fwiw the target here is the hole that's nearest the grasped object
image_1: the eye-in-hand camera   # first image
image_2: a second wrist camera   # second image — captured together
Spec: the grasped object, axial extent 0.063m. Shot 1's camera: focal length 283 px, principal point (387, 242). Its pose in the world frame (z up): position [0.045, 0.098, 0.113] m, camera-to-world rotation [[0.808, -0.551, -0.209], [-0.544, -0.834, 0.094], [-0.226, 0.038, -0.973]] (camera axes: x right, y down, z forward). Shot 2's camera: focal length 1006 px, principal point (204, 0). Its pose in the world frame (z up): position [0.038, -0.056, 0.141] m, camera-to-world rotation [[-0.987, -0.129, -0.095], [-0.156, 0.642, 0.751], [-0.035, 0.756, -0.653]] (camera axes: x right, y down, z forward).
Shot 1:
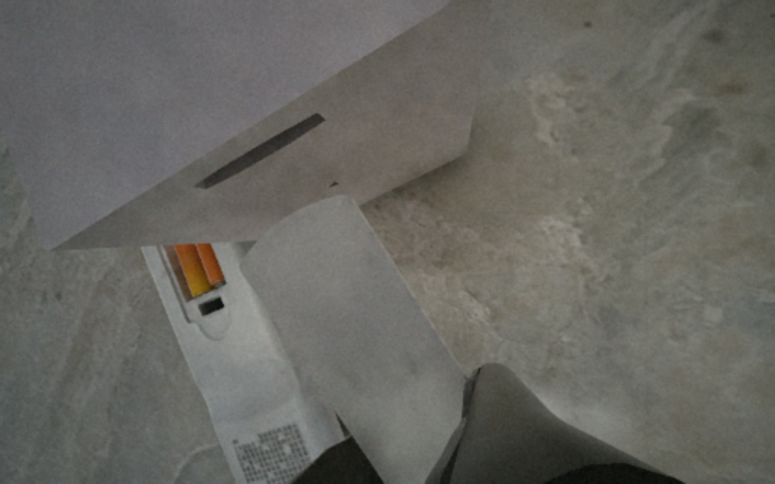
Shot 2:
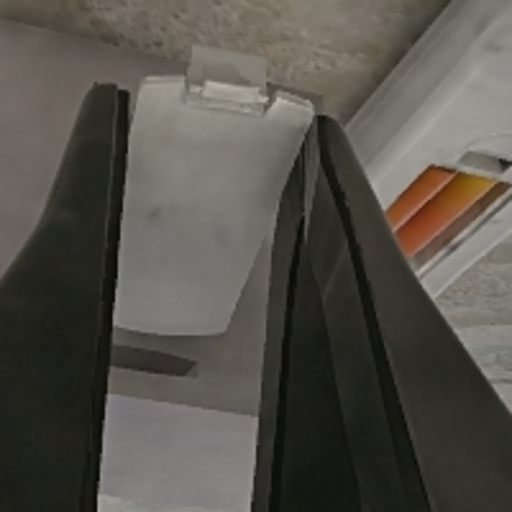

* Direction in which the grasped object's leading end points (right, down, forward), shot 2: [-0.20, 0.74, 0.64]
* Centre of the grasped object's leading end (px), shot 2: (154, 327)
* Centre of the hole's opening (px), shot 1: (257, 154)
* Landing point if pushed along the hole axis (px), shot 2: (135, 351)
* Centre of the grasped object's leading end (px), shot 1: (283, 219)
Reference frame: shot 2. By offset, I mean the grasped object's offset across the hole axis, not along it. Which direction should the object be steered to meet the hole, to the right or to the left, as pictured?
It should be steered to the left.
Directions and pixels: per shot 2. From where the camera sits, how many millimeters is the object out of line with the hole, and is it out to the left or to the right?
1 mm, to the right
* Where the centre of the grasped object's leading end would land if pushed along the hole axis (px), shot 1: (258, 158)
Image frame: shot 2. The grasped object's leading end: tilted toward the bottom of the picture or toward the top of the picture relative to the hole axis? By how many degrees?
9° down
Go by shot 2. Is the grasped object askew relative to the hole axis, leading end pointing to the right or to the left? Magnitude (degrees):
7° right
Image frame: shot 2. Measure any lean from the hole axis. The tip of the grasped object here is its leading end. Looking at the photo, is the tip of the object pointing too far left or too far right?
It's pointing too far right.
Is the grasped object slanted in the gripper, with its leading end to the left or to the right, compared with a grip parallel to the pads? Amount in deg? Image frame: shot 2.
0°
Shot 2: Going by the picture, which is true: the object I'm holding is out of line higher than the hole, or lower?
higher
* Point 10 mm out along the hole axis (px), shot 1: (279, 207)
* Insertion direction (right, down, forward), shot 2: [-0.33, 0.61, 0.72]
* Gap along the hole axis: 12 mm
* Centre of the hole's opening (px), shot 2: (130, 358)
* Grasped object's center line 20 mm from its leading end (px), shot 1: (346, 314)
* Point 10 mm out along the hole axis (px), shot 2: (145, 338)
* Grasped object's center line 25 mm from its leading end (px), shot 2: (180, 244)
